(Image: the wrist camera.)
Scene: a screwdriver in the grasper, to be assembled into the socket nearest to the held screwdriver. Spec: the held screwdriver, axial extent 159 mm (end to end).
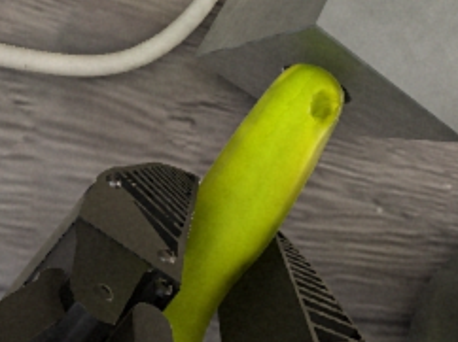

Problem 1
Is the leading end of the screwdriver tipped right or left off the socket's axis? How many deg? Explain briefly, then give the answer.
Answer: Leading end at (323, 73)
50 mm back along its center line: (235, 211)
If it were straight, that would be at (254, 222)
The difference has a component of 21.7 px left
At about 3.49 px/mm, that's 21.7 / 3.49 = 6.2 mm
Its tail end leans asin(6.2 / 50) = 7° that way, so its leading end points right
So: 7 degrees right

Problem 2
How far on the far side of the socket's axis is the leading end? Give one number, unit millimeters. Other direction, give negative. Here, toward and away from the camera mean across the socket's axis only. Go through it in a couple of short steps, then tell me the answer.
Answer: Leading end at (323, 73), socket at (315, 84)
Gap along the axis ≈ 0.7 mm
Pushed straight in, it lands at (324, 71)
Its miss has a component of 15.7 px toward the camera
Scale that way ≈ 1.0 px/mm
Offset = 15.7 / 1.0 = 15.7 mm
So: -15.7
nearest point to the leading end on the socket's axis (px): (314, 86)
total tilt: 7 degrees
